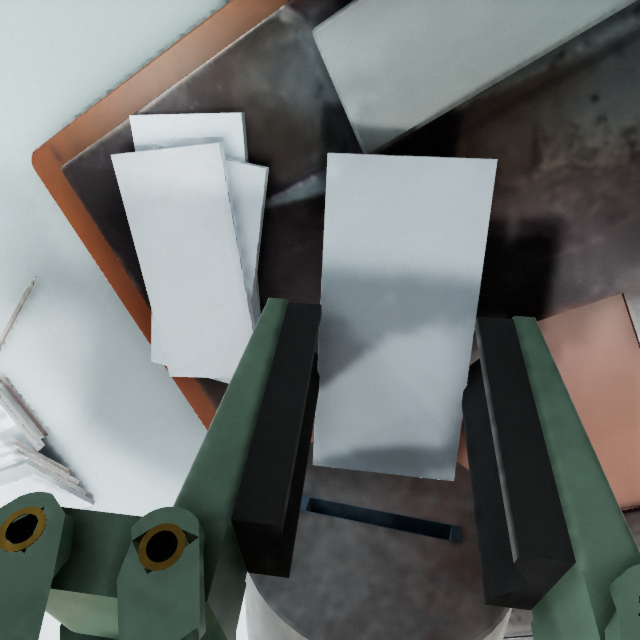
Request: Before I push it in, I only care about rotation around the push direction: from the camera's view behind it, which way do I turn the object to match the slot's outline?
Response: Clockwise
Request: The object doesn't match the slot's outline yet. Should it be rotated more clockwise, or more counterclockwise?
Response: It should be rotated more clockwise.
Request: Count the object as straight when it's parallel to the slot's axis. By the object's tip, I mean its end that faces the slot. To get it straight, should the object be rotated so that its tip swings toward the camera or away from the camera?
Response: Away from the camera
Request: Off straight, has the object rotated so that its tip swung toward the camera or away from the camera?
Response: Toward the camera
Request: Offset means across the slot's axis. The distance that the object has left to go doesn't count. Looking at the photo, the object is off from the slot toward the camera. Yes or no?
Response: No
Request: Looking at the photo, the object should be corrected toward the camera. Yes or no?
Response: Yes
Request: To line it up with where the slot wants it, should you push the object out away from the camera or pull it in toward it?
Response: Pull in
